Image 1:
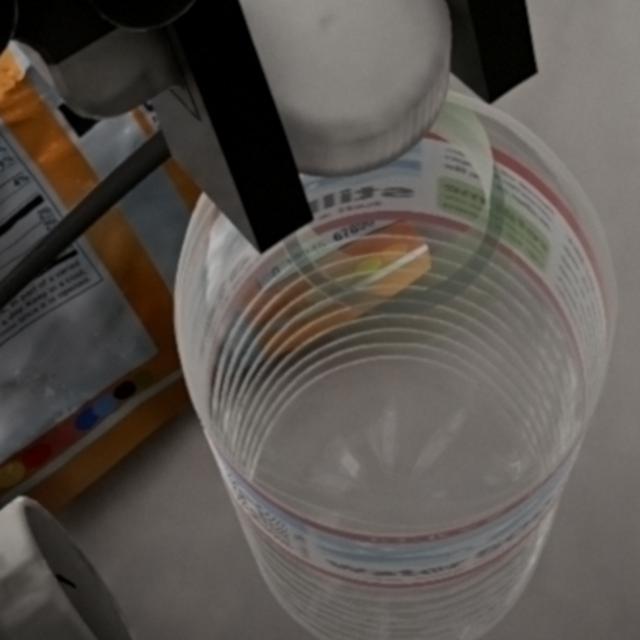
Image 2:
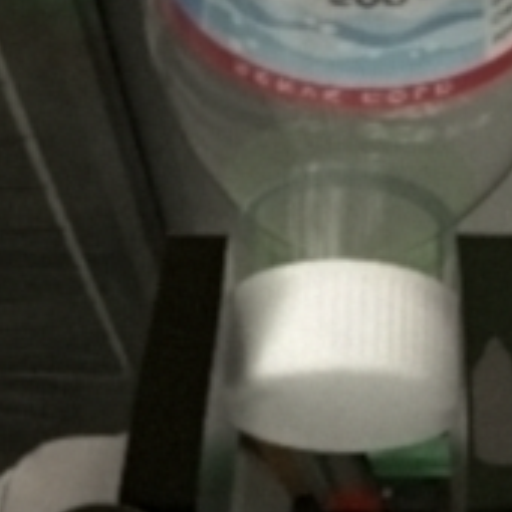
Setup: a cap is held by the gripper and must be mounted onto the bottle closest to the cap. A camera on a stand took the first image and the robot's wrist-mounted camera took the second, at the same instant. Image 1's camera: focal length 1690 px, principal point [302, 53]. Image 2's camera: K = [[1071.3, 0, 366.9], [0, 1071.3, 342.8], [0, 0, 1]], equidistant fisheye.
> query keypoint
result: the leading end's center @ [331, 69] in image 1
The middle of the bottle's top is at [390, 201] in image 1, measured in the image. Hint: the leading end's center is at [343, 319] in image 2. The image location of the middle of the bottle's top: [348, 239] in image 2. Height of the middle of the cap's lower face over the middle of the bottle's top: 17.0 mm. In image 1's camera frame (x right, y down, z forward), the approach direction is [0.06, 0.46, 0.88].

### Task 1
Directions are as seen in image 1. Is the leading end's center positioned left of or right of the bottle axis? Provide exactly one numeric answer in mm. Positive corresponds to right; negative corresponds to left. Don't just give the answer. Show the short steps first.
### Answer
Leading end at [331, 69], bottle at [390, 201]
Gap along the axis ≈ 17.0 mm
Pushed straight on, it lands at [337, 131]
Its miss has a component of 47.3 px left
Scale that way ≈ 8.13 px/mm
Offset = 47.3 / 8.13 = 5.8 mm
Final answer: -5.8

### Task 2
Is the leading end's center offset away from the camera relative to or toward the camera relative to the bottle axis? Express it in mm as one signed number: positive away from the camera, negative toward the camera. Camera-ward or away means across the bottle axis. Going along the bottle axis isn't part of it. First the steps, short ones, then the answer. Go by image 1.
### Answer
Image 1: leading end at [331, 69], bottle at [390, 201]
Image 2: leading end at [343, 319], bottle at [348, 239]
Let g be the gap along the axis, d the offset away from image 1's camera, and s the offset to the right in image 1
s ≈ -5.8 mm
In image 1 it looks 15.4 mm out along the axis: 0.38 g + 0.92 d + 0.03 s = 15.4
In image 2 it looks 8.8 mm out along the axis: 0.86 g - 0.44 d + 0.26 s = 8.8
Solving: g = 17.0 mm, d = 9.9 mm
Final answer: 9.9
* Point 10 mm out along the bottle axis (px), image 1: [389, 168]
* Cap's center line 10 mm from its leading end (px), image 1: [330, 27]
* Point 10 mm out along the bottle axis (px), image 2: [344, 309]
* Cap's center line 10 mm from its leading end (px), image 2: [341, 404]
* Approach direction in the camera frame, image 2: [0.03, -0.90, 0.43]
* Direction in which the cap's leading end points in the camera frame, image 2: [0.01, -0.91, 0.41]
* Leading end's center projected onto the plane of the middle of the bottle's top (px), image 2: [349, 190]
